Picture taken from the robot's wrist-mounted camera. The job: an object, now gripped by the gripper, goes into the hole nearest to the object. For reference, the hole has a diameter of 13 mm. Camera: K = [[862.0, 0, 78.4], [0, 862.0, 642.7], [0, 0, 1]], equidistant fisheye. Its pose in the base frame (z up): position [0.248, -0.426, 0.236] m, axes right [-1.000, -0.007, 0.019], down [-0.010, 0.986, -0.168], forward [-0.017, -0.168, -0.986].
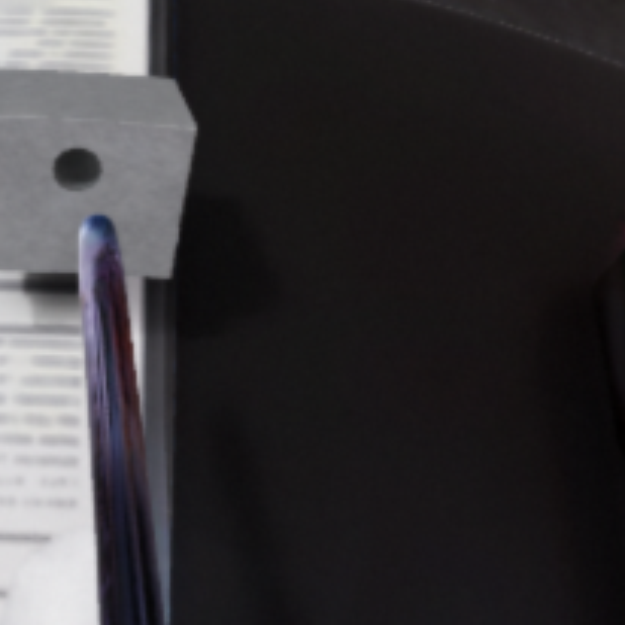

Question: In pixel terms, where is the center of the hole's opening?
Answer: (77, 169)
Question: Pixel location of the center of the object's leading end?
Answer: (97, 227)
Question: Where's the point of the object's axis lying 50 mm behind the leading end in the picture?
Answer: (110, 372)
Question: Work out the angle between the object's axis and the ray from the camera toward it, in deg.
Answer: 33°
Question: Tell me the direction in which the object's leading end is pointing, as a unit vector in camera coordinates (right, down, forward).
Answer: [-0.04, -0.87, 0.49]
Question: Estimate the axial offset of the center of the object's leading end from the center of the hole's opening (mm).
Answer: 35 mm
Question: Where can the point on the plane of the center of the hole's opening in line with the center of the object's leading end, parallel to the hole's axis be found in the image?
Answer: (88, 166)
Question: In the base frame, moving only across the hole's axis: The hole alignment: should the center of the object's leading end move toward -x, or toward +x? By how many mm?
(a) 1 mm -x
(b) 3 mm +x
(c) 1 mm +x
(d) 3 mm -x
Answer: b
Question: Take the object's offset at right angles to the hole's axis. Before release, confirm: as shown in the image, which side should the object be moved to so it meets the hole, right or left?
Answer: Left
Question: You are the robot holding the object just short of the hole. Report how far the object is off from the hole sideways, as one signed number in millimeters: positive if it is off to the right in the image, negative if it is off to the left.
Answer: +3 mm
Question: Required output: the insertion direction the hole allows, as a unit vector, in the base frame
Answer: [0.05, -0.91, -0.42]
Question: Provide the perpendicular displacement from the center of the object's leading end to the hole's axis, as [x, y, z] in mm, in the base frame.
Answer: [2.8, 0.5, -0.9]
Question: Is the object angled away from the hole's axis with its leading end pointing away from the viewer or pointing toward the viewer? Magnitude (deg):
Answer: toward, 5°
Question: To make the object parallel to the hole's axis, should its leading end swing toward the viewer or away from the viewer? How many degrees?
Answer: away, 5°
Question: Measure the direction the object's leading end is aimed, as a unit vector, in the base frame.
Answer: [0.04, -0.94, -0.34]
